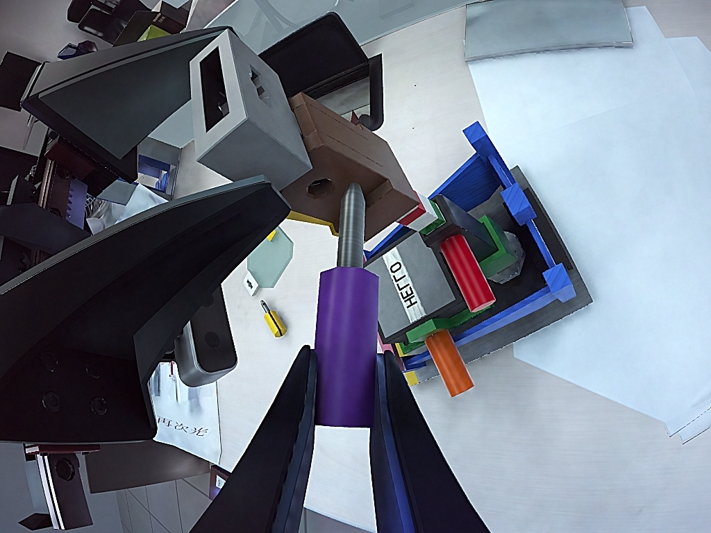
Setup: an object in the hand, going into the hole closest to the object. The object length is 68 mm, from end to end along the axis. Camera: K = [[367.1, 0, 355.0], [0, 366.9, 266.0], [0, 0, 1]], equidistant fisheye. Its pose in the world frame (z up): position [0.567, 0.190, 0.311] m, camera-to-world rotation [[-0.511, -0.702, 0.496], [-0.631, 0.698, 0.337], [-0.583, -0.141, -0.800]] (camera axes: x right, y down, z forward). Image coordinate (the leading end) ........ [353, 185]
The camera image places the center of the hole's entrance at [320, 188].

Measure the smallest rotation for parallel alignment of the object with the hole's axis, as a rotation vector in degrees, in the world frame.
[-4, -13, 17]

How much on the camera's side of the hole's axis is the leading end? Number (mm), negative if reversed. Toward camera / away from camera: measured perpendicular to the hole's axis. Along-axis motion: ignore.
-2.0

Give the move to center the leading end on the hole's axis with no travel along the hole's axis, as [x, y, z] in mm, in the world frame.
[2.0, 7.4, 6.2]

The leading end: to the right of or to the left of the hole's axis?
Right

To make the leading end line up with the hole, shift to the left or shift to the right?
Left

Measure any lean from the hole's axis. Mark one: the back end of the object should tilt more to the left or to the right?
right

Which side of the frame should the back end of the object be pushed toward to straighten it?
Right

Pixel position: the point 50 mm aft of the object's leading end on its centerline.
[345, 353]

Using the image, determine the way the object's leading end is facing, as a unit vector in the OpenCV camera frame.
[0.04, -0.91, 0.41]

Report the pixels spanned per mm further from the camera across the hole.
2.0

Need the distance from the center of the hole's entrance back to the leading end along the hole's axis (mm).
2.2 mm

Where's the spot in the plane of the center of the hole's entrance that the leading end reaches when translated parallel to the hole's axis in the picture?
[351, 180]
